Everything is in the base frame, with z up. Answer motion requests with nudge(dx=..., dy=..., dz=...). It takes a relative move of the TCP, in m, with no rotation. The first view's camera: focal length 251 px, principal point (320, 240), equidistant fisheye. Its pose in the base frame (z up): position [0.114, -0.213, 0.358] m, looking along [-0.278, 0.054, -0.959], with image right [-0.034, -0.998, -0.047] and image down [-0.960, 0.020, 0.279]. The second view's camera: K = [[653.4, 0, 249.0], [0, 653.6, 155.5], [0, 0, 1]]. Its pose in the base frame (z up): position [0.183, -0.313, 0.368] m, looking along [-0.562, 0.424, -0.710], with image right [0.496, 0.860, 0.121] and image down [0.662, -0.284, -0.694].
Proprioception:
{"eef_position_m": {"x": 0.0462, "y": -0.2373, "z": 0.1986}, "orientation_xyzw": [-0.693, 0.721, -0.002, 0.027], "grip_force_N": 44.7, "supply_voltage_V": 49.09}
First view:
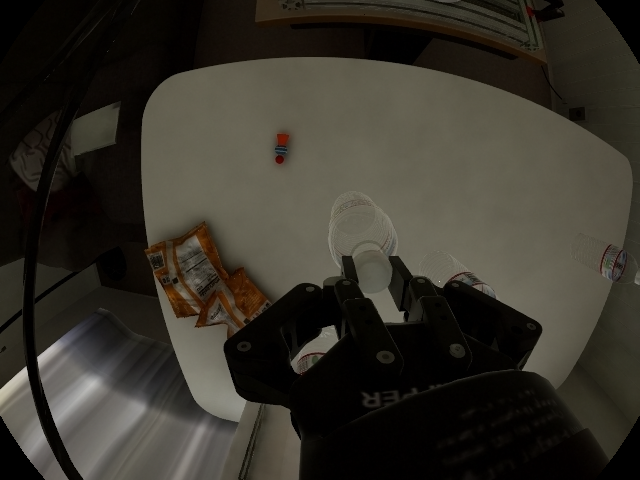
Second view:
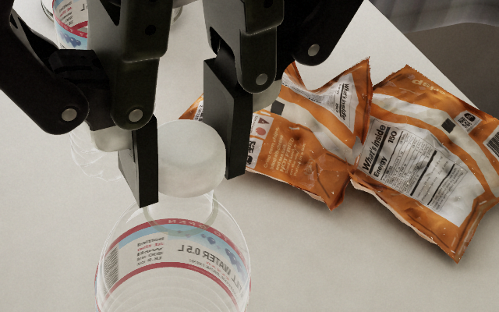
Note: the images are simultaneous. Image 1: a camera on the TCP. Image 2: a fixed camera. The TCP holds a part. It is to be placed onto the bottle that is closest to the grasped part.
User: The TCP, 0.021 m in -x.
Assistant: nudge(dx=-0.0210, dy=0.0000, dz=0.0000)

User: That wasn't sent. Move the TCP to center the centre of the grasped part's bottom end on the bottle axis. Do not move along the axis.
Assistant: nudge(dx=0.0012, dy=-0.0012, dz=0.0000)
